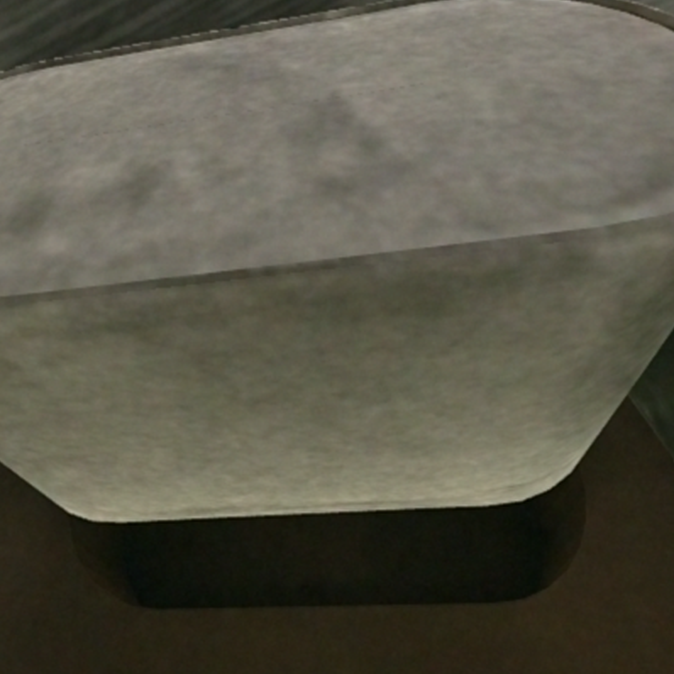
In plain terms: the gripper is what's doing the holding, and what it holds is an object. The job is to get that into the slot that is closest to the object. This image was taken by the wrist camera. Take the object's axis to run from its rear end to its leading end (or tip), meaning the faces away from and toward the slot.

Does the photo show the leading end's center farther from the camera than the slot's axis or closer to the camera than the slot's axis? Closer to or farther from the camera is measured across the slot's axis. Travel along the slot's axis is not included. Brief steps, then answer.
Leading end at (284, 372), slot at (303, 450)
Gap along the axis ≈ 18.1 mm
Pushed straight in, it lands at (298, 428)
Its miss has a component of 22.6 px farther from the camera
Scale that way ≈ 7.07 px/mm
Offset = 22.6 / 7.07 = 3.2 mm
Answer: Farther
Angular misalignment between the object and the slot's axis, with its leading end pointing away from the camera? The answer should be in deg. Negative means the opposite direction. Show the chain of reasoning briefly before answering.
Leading end at (284, 372)
30 mm back along its center line: (246, 222)
If it were straight, that would be at (247, 220)
The difference has a component of 1.7 px closer to the camera
At about 7.54 px/mm, that's 1.7 / 7.54 = 0.2 mm
Its rear end leans asin(0.2 / 30) = 0° that way
Answer: 0
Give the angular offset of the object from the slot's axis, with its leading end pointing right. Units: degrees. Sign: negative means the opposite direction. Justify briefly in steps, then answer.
Leading end at (284, 372)
30 mm back along its center line: (246, 222)
If it were straight, that would be at (247, 220)
The difference has a component of 1.7 px left
At about 10.36 px/mm, that's 1.7 / 10.36 = 0.2 mm
Its rear end leans asin(0.2 / 30) = 0° that way
Answer: 0
